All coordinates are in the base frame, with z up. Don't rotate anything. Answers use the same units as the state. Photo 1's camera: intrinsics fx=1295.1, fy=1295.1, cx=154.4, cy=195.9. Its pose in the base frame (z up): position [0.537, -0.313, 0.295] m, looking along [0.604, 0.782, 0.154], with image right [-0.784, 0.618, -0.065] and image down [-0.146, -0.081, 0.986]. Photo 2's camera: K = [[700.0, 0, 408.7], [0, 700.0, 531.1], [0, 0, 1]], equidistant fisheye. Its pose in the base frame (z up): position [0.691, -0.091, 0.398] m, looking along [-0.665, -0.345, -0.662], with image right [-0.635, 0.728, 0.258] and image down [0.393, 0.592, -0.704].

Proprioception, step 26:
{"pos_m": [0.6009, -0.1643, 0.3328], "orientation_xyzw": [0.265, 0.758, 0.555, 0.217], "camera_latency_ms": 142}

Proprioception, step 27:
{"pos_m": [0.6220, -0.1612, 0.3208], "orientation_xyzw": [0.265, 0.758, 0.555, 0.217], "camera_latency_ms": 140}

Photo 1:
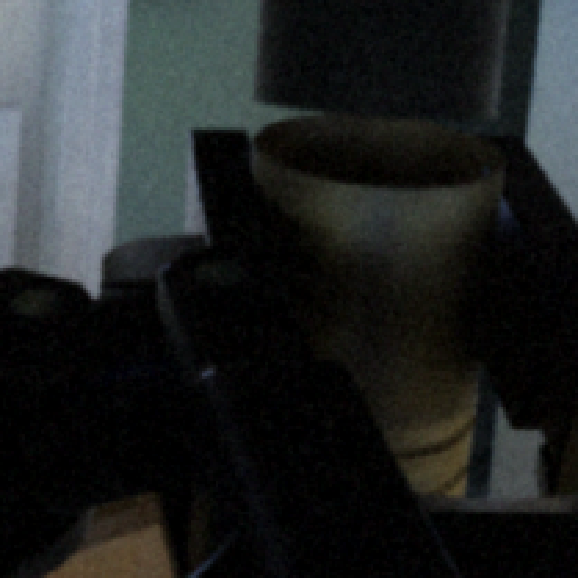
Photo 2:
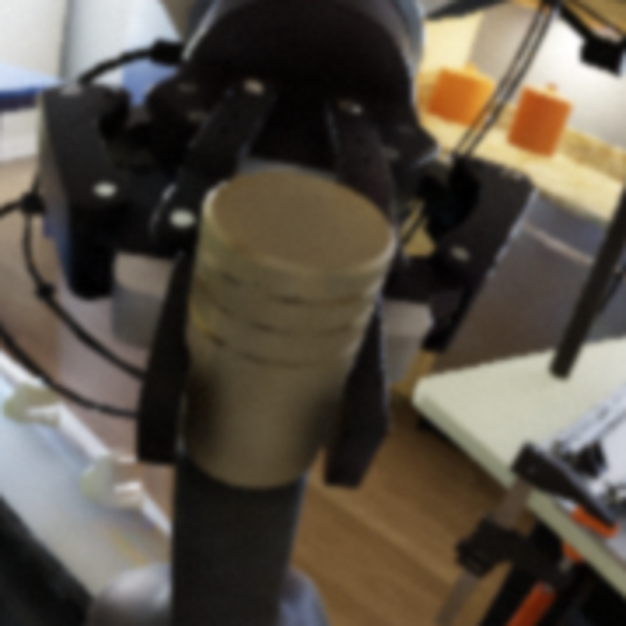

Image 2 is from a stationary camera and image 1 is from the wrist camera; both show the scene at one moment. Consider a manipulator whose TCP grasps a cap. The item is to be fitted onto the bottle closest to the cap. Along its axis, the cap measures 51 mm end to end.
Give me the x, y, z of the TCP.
[0.6220, -0.1612, 0.3208]

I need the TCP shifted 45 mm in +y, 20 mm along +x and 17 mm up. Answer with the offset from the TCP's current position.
[0.0200, 0.0450, 0.0170]

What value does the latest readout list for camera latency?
140 ms

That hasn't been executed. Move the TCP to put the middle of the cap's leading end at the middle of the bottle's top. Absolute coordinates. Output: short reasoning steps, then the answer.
Now at [0.6220, -0.1612, 0.3208]
Move by [0.0010, -0.0001, -0.0047]
x: 0.6220 + 0.0010 = 0.6230
y: -0.1612 - 0.0001 = -0.1613
z: 0.3208 - 0.0047 = 0.3161
Final answer: [0.6230, -0.1613, 0.3161]
